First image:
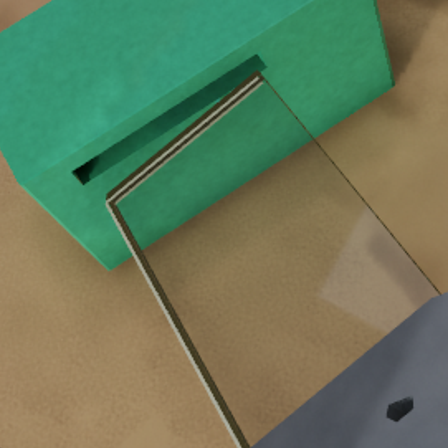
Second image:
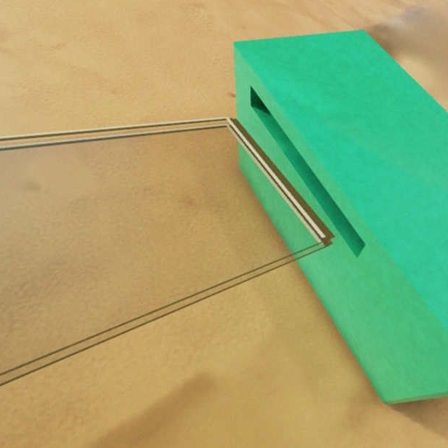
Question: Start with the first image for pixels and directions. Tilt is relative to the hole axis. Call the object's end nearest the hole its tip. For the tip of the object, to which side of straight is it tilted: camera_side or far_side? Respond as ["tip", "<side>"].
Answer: ["tip", "far_side"]
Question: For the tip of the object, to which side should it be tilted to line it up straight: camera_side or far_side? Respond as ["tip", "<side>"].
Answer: ["tip", "camera_side"]
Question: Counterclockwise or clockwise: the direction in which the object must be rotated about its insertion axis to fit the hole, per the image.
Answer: clockwise
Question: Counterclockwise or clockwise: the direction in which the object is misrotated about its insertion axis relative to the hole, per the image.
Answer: counterclockwise
